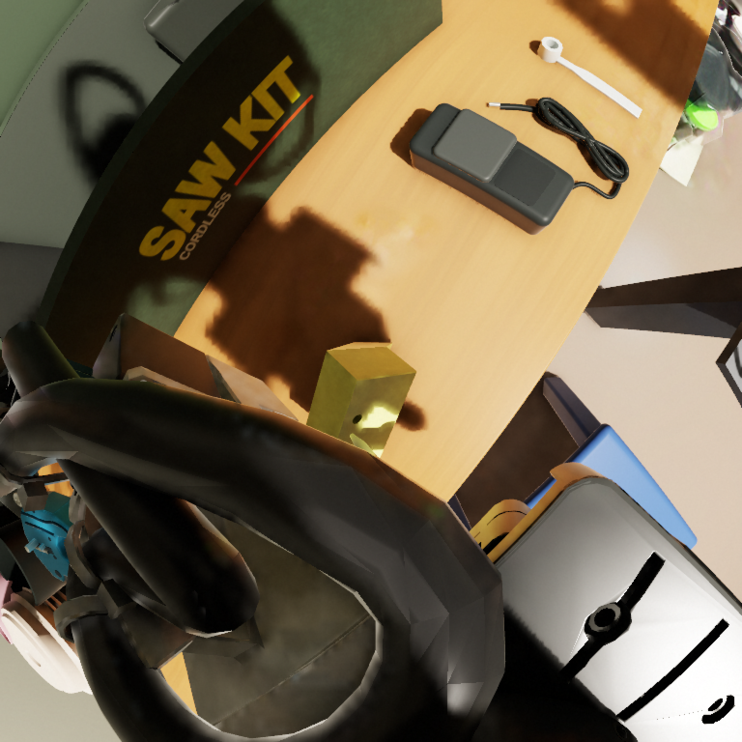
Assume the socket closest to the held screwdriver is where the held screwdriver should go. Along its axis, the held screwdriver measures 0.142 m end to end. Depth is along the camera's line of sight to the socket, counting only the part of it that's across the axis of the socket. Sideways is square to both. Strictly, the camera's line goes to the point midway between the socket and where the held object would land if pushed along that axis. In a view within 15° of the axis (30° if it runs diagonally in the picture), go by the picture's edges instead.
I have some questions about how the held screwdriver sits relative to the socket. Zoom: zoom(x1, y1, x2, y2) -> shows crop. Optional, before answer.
zoom(290, 380, 390, 480)
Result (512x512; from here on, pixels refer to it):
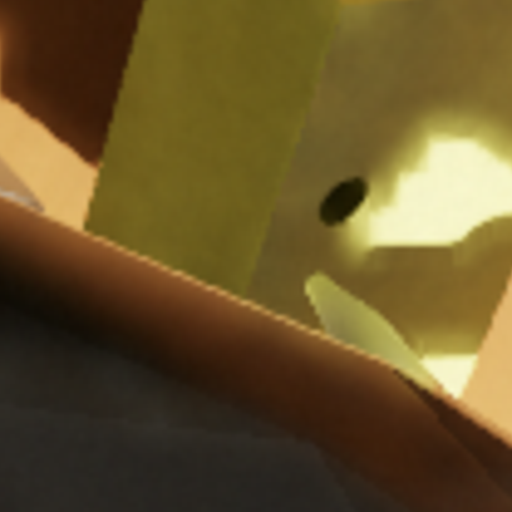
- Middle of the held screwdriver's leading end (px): [313, 281]
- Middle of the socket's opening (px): [343, 202]
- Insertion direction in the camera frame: [-0.60, -0.54, 0.60]
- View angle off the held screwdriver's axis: 58°
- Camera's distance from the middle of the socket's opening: 17.9 cm
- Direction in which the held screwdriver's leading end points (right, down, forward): [-0.58, -0.54, 0.61]
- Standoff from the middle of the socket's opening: 2.7 mm
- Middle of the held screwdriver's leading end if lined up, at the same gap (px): [360, 220]
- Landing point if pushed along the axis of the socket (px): [297, 263]
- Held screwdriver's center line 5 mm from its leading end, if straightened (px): [345, 316]

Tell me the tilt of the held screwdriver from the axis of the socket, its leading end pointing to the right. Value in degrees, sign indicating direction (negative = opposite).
1

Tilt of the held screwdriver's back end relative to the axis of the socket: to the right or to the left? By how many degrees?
Left, 1°

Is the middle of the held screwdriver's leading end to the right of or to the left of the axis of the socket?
Left

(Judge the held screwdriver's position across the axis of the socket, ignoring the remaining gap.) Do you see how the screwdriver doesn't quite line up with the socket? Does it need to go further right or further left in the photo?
It needs to go further right.

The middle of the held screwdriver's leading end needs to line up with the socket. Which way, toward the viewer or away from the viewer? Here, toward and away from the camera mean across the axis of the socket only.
Toward
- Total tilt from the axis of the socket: 1°
